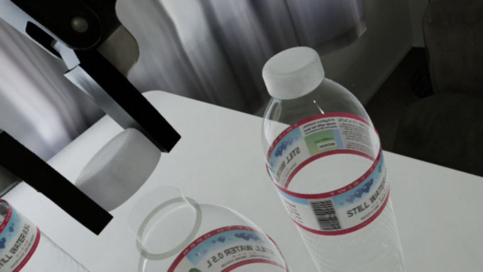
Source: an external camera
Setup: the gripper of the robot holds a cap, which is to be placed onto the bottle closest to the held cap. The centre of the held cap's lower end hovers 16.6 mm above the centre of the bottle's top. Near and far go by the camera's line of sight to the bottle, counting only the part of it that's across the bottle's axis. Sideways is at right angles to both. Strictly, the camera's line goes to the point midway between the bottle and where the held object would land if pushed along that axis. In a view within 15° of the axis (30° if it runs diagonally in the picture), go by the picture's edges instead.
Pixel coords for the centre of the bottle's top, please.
(154,209)
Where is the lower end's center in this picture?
(130,178)
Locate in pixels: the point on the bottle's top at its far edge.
(143,195)
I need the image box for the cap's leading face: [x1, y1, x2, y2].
[99, 147, 162, 213]
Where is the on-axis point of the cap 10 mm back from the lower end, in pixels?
(108,159)
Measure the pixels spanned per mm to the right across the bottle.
2.9
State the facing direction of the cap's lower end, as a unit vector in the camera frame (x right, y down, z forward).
[0.61, 0.68, 0.41]
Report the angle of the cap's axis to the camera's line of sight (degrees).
73
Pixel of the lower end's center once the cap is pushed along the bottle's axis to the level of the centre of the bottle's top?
(155,208)
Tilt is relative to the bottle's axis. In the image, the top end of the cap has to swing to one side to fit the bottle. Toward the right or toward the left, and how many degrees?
Toward the right, 8°
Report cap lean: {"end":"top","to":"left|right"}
{"end":"top","to":"left"}
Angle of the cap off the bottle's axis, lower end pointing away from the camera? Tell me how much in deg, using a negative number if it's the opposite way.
-15
